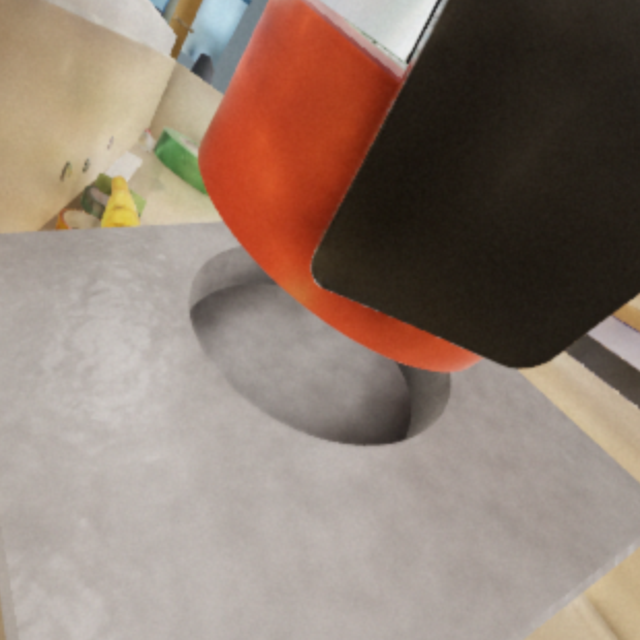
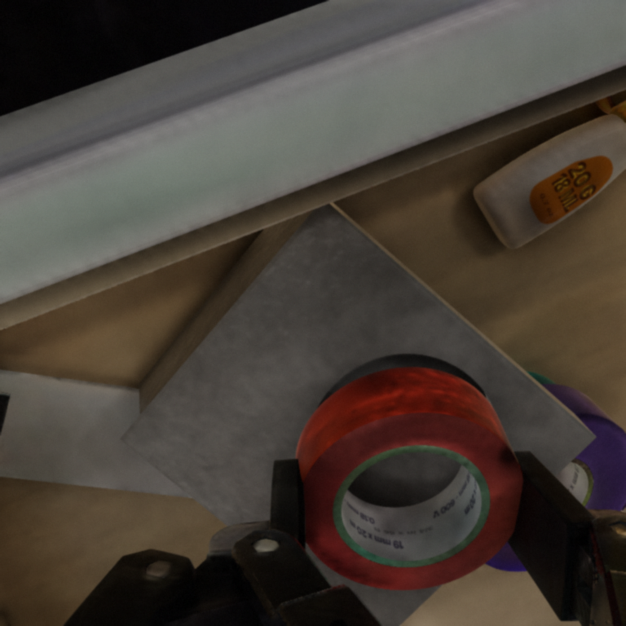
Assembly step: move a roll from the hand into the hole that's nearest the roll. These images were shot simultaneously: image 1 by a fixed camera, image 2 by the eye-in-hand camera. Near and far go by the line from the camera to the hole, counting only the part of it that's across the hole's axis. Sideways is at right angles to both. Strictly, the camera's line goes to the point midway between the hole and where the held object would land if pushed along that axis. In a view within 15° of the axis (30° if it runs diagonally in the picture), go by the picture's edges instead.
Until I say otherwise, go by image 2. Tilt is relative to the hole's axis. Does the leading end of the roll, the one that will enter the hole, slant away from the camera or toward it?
toward
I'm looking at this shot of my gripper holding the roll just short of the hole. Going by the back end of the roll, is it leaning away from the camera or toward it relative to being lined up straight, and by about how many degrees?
Away from the camera, 13°
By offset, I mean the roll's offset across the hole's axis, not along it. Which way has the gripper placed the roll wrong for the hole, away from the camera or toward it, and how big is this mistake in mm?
Toward the camera, 4.7 mm.
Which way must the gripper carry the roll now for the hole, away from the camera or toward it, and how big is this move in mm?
Away from the camera, 4.7 mm.
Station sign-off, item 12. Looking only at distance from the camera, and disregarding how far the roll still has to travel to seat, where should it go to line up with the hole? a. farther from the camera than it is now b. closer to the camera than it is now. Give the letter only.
a
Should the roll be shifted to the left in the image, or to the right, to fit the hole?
It should be shifted to the right.
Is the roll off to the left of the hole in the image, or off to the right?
It's off to the left.
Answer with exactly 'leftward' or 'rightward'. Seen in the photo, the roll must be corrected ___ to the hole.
rightward
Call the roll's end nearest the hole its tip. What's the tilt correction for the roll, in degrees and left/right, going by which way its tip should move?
4° right
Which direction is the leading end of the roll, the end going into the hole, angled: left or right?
left
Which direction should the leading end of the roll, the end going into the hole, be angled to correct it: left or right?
right
